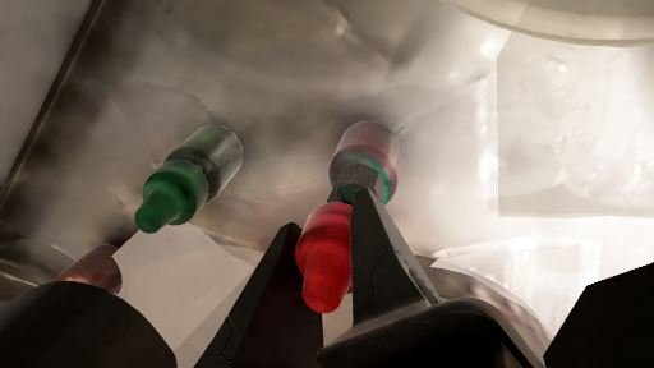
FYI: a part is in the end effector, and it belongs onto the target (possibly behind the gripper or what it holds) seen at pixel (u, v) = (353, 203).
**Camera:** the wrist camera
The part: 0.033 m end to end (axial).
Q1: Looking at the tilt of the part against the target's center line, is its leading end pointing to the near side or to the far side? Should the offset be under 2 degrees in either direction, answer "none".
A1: none

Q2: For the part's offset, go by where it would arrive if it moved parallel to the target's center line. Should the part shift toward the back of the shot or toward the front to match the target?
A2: Toward the front

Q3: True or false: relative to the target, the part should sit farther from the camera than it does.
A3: False
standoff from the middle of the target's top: 17.3 mm
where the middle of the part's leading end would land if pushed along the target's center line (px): (351, 208)
